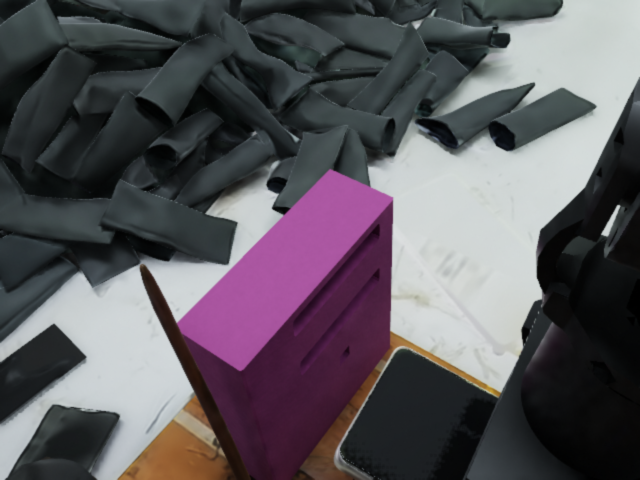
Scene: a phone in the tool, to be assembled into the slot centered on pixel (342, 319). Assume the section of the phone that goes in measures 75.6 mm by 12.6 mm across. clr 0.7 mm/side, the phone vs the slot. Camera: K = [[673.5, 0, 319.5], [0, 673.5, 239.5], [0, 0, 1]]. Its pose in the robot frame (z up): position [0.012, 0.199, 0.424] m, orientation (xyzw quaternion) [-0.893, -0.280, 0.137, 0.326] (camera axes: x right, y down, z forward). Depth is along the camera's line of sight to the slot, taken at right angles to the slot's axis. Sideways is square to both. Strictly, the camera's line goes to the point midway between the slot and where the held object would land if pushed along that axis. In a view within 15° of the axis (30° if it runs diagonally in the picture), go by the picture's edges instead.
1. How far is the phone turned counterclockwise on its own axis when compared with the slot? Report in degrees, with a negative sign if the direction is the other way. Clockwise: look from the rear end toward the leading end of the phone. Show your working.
Across its leading end, its midline runs from [332, 456] to [394, 349]
Matched to the slot, that would run from [331, 457] to [394, 348]
So it's rolled about 1° clockwise
=> -1

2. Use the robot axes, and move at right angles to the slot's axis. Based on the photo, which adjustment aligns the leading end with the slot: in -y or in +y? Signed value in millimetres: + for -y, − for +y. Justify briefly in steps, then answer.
Move down in the image ≈ -31.1 mm, along [0.00, -0.90, -0.44]
Move away from the camera ≈ 3.5 mm, along [0.00, 0.44, -0.90]
y: -31.1 × -0.9 + 3.5 × 0.44 = 29.5 mm
=> -29.5

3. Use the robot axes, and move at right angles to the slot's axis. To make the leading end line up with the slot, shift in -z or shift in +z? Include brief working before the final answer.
Move down in the image ≈ -31.1 mm, along [0.00, -0.90, -0.44]
Move away from the camera ≈ 3.5 mm, along [0.00, 0.44, -0.90]
z: -31.1 × -0.44 + 3.5 × -0.9 = 10.5 mm
=> +z

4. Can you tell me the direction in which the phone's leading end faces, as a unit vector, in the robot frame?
[-0.98, -0.11, 0.17]

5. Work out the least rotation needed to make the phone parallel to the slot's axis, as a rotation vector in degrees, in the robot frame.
[0, -10, -6]

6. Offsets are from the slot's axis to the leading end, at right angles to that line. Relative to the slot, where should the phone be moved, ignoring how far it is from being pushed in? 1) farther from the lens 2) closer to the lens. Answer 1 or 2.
1

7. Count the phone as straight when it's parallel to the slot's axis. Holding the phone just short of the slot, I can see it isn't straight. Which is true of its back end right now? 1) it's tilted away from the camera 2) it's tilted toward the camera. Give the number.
1

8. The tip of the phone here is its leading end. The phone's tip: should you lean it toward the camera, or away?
away
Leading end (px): [364, 400]
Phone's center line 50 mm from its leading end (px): [451, 449]
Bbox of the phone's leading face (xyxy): [330, 344, 395, 460]
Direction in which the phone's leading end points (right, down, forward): [-0.86, -0.45, 0.24]
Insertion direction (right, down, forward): [-0.81, -0.41, 0.43]
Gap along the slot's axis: 34.6 mm
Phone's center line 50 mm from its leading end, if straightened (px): [449, 451]
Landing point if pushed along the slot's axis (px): [312, 367]
